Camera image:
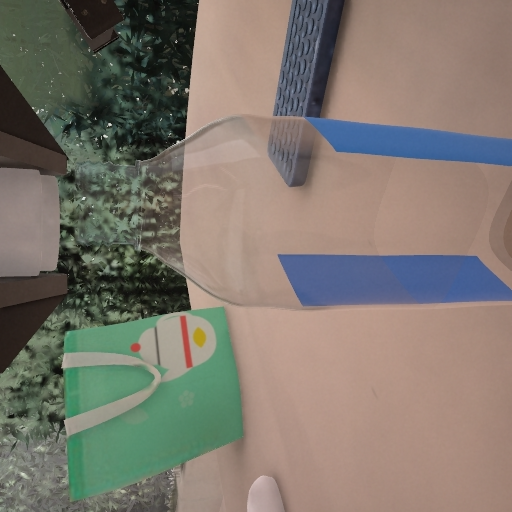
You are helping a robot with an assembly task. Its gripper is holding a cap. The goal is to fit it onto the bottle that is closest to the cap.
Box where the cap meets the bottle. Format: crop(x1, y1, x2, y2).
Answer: crop(0, 110, 240, 350)
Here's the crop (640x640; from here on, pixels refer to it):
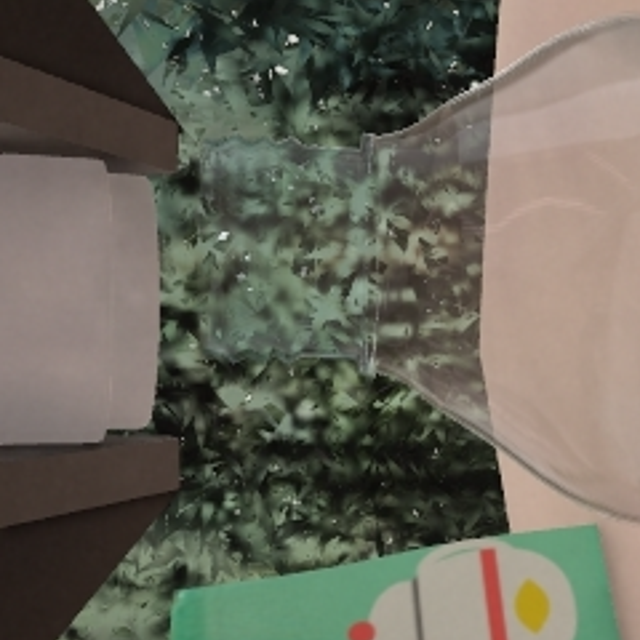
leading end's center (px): (145, 302)
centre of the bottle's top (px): (224, 249)
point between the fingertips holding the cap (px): (70, 306)
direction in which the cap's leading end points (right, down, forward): [0.88, 0.00, 0.47]

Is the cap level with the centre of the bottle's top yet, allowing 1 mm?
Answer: no
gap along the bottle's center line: 8.6 mm
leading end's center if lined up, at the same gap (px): (145, 246)
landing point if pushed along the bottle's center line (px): (224, 304)

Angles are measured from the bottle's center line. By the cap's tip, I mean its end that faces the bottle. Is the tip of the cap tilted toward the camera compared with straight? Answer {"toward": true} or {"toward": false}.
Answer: {"toward": false}

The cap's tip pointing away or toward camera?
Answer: away

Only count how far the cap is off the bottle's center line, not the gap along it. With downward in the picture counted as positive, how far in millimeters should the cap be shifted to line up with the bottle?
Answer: -6.5 mm

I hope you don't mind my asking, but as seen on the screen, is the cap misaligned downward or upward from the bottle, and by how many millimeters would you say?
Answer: Downward, 6.5 mm

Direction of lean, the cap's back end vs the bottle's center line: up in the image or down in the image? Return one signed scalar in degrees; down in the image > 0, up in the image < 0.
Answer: 0
